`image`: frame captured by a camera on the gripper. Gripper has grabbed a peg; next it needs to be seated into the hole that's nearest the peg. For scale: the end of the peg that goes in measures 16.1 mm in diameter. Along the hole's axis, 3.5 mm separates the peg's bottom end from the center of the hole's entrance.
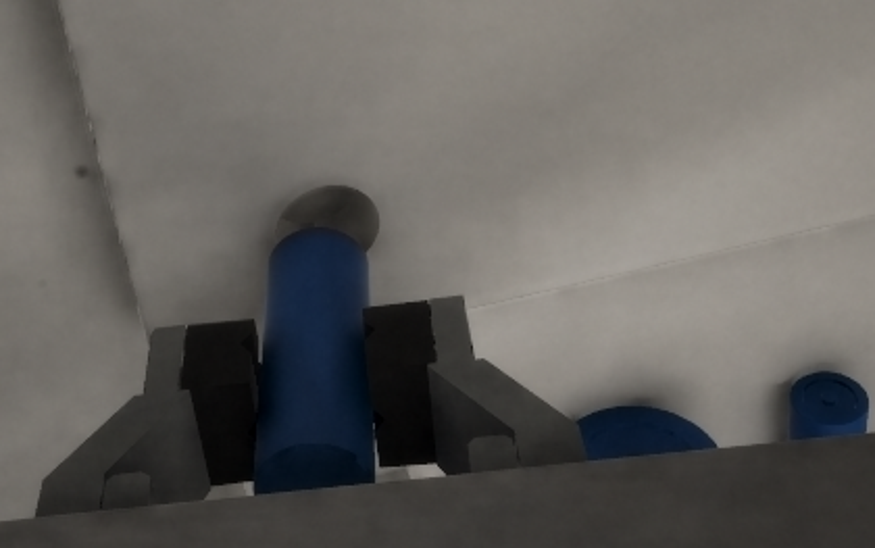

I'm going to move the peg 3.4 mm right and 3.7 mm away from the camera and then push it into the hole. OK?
Not yet. That move goes the wrong way. Swing the peg's tail end 11° right and 6° away from the camera, pivoting on its leading end. Shift the peg 3.4 mm right and 3.7 mm toward the camera. Then push it straight in.
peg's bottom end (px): [318, 267]
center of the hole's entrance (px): [327, 230]
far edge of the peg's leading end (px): [331, 306]
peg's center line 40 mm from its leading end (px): [316, 437]
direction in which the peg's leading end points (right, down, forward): [0.01, -0.58, 0.82]
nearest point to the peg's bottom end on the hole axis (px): [332, 243]
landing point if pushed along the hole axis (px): [314, 254]
